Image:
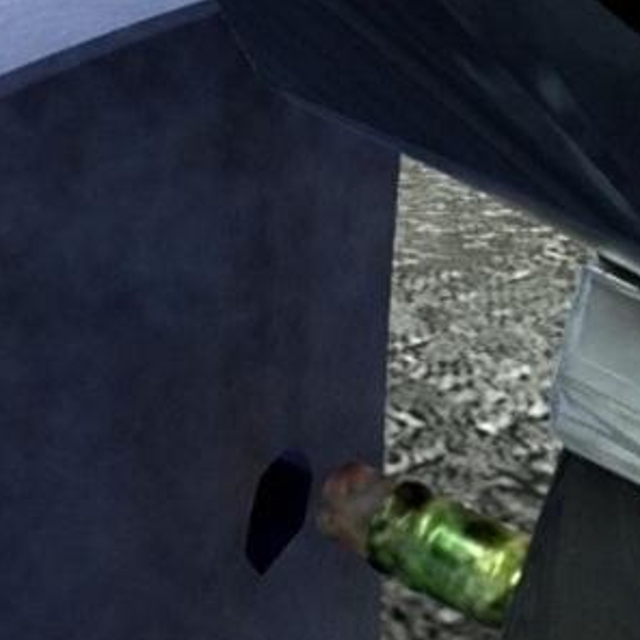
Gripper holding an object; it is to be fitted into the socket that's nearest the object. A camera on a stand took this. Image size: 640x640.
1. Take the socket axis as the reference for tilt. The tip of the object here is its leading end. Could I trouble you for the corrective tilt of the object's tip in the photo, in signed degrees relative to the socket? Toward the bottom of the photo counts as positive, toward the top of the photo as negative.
+9°
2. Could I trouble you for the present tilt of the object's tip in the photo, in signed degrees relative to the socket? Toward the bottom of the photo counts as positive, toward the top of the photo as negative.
-9°
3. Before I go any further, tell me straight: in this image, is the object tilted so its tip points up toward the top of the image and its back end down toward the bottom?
Yes
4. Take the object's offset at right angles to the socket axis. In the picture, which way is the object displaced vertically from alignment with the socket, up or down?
Up
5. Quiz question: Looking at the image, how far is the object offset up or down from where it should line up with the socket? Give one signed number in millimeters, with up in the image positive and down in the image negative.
+2.4 mm
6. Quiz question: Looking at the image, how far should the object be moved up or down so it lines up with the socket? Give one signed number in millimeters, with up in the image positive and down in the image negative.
-2.4 mm
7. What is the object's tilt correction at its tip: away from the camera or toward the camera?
The tip needs 7° toward the camera.
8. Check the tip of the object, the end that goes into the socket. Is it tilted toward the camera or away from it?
Away from it
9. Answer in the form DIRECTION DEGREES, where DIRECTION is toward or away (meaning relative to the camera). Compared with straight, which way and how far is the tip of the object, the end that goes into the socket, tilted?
away 7
